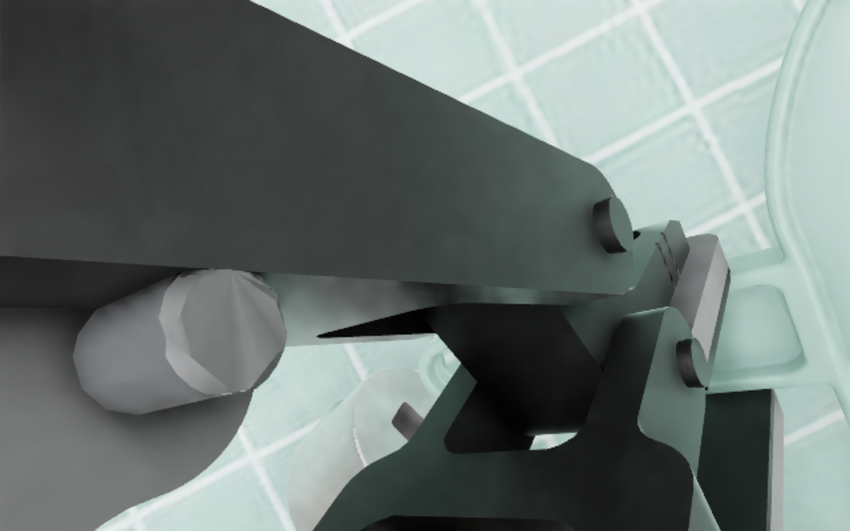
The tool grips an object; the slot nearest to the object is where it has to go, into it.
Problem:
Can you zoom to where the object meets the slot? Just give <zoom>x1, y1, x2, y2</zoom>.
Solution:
<zoom>250, 250, 520, 520</zoom>
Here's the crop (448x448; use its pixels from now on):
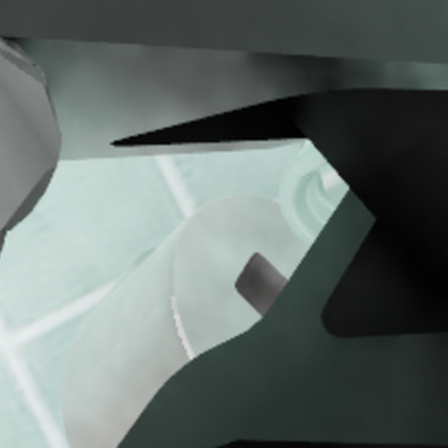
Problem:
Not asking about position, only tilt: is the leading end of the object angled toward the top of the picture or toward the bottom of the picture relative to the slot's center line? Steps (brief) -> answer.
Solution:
Leading end at (294, 204)
10 mm back along its center line: (348, 195)
If it were straight, that would be at (337, 165)
The difference has a component of 30.1 px toward the bottom of the picture
At about 7.17 px/mm, that's 30.1 / 7.17 = 4.2 mm
Its rear end leans asin(4.2 / 10) = 25° that way, so its leading end points toward the top of the picture
Answer: Up
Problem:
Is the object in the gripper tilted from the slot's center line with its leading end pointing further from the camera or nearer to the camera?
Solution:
Further
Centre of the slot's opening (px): (295, 318)
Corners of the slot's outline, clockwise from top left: (256, 249), (358, 349), (338, 392), (230, 285)
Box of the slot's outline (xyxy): [230, 249, 358, 392]
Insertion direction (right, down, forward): [-0.60, 0.64, 0.47]
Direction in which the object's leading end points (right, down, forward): [-0.75, 0.24, 0.61]
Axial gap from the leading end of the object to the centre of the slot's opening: 12.1 mm
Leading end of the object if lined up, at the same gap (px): (347, 276)
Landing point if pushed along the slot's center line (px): (246, 248)
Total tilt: 26°
